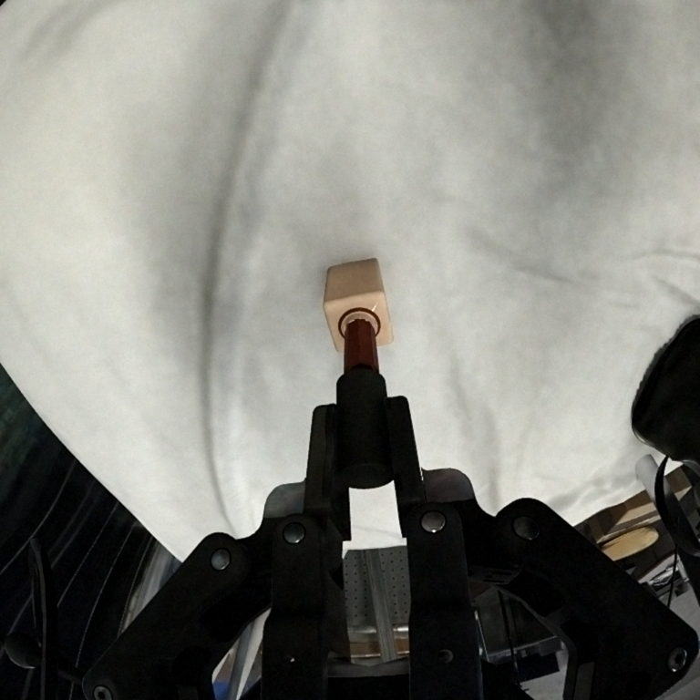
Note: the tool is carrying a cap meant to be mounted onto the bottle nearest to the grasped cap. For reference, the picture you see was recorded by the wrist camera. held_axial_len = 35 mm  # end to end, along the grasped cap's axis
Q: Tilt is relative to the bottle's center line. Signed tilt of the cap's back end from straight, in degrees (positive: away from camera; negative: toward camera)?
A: +9°
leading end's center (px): (360, 384)
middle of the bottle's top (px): (361, 374)
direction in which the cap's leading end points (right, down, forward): [-0.03, -0.69, 0.72]
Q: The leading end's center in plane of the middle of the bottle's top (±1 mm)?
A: no
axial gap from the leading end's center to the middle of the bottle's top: 6.4 mm
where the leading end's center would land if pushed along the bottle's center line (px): (360, 372)
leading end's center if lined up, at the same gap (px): (362, 385)
